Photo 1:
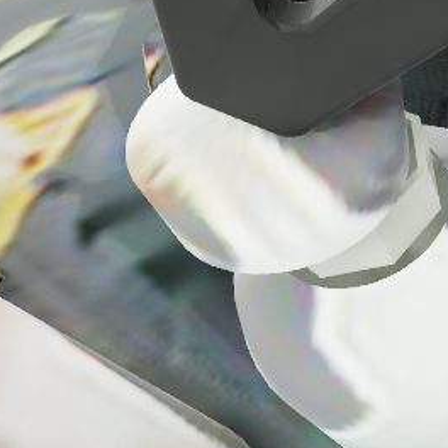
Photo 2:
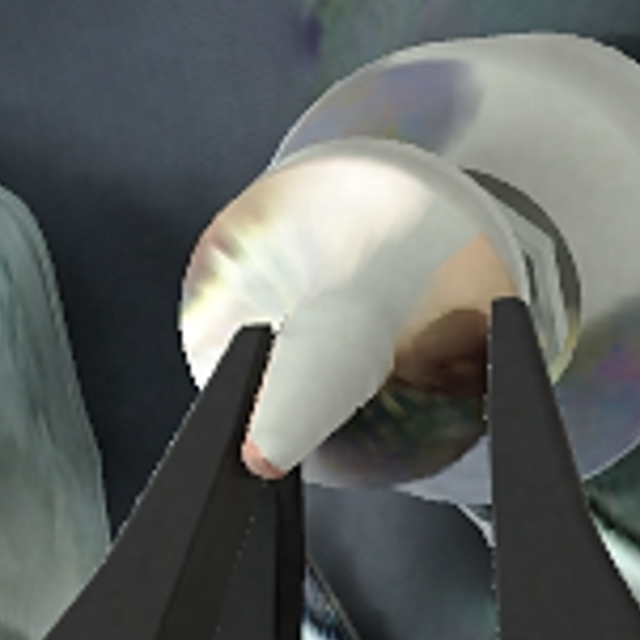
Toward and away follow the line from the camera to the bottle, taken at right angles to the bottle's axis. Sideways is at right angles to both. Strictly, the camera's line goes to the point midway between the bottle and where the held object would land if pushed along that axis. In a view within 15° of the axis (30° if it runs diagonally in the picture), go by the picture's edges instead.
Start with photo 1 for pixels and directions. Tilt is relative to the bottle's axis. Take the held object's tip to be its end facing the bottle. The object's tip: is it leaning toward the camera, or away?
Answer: away
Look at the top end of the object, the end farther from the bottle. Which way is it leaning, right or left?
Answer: Right
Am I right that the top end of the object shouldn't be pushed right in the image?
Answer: Yes
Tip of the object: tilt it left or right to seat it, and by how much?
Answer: Right by 7.4°
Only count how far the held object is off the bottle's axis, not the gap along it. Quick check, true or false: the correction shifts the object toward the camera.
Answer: False
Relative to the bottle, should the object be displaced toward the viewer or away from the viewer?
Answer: Away from the viewer
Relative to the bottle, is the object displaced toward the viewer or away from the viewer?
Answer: Toward the viewer
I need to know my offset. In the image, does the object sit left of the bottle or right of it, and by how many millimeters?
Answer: Left of it, 7.1 mm
